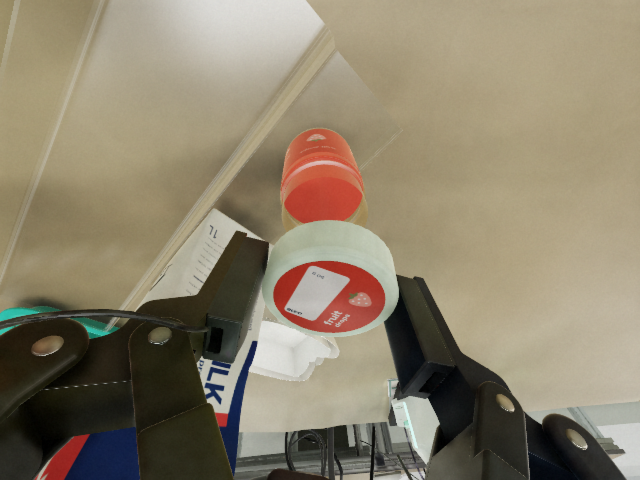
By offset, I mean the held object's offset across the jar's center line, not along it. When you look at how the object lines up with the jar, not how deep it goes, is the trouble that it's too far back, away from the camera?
Yes
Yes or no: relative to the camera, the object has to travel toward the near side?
Yes
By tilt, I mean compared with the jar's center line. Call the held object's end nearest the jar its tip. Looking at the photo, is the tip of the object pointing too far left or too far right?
It's pointing too far right.
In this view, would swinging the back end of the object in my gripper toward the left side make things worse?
Yes
